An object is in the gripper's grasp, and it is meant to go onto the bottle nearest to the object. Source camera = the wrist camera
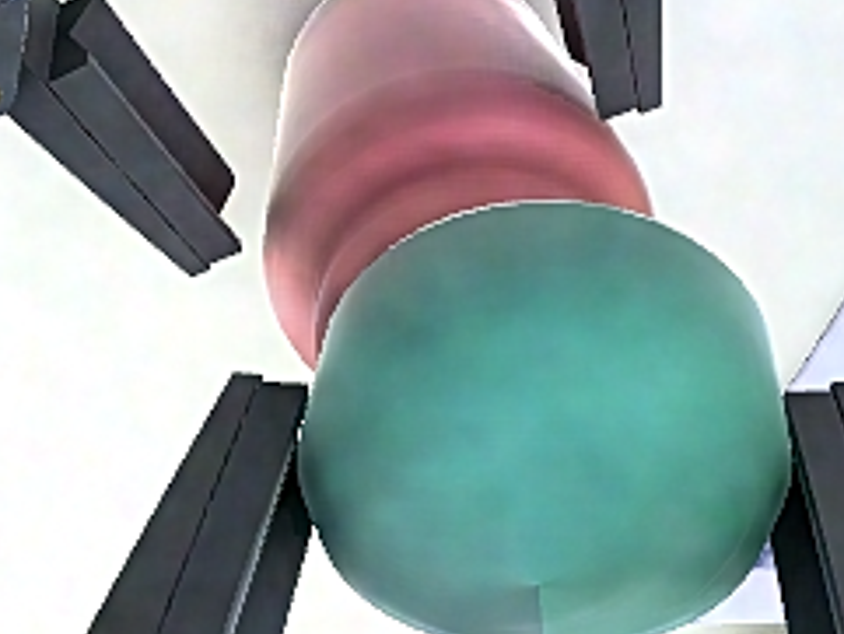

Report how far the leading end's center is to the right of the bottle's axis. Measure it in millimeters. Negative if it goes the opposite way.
9.1
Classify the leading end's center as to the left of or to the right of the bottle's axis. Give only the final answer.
right
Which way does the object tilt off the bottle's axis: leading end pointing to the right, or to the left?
right
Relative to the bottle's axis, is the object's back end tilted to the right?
no
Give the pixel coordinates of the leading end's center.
(546, 378)
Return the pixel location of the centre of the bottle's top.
(482, 347)
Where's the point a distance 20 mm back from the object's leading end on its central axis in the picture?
(543, 469)
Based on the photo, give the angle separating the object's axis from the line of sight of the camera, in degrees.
43
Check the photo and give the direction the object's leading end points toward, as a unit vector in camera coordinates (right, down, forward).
[0.13, -0.55, 0.83]
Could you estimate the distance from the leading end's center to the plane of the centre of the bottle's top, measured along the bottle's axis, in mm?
9.7
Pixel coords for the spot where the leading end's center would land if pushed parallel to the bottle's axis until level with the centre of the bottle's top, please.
(535, 342)
